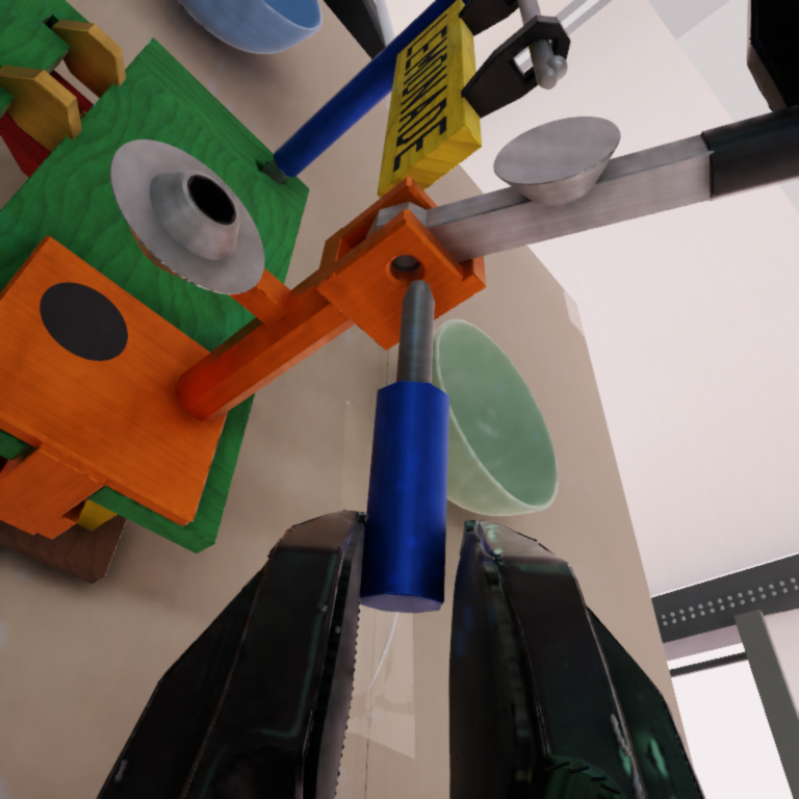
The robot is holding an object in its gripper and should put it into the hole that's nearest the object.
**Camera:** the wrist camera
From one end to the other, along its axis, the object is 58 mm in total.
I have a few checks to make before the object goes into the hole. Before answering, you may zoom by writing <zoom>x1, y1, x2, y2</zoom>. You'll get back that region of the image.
<zoom>270, 130, 560, 420</zoom>
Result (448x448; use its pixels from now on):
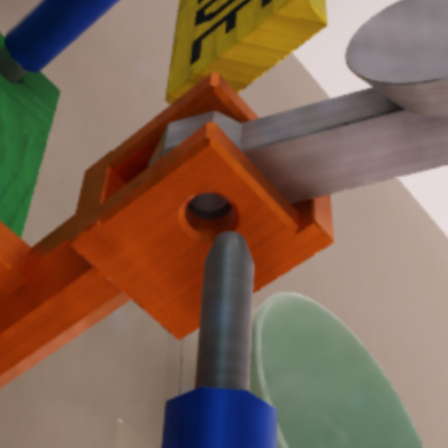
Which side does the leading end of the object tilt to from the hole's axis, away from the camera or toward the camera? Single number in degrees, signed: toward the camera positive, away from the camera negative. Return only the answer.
14.1
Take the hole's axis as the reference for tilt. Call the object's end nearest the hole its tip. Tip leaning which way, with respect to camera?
Toward the camera.
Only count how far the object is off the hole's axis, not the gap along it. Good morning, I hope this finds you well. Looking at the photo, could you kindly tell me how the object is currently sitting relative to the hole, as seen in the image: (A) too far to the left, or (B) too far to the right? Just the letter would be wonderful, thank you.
B
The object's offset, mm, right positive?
2.9 mm
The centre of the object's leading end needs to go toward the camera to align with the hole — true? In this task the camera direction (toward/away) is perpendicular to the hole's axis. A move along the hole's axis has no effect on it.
no
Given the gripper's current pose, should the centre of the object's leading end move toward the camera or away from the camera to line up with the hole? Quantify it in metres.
away, 0.0054 m
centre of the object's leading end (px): [230, 239]
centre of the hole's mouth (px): [209, 216]
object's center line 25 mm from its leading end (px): [220, 419]
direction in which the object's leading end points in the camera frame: [0.06, -0.87, 0.48]
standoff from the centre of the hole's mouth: 0.0119 m
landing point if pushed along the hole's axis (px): [233, 183]
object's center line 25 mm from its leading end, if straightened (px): [222, 385]
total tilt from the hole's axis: 14.1 deg
